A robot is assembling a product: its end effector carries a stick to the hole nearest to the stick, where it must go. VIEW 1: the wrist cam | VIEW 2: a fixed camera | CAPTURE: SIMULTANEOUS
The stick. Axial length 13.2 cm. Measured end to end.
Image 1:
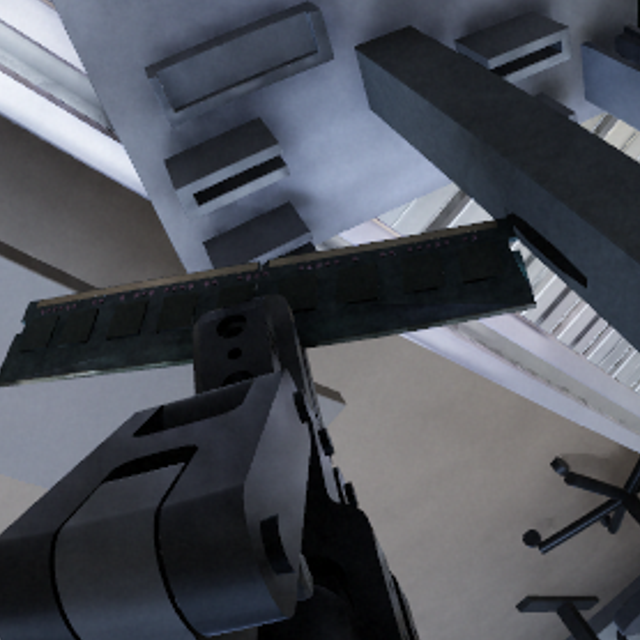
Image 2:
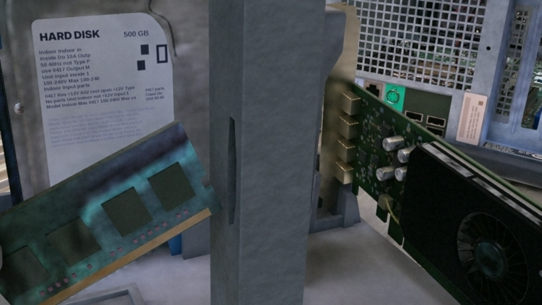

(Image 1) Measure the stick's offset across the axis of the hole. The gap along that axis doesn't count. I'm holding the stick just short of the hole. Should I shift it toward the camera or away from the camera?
I should shift it away from the camera.
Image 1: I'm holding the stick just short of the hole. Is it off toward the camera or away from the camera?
It's off toward the camera.
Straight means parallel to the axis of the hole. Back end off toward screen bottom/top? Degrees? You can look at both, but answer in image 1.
Toward screen top, 17°
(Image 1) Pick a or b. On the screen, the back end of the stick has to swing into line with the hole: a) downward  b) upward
a
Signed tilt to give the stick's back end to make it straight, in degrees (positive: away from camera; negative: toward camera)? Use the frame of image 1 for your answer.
-16°
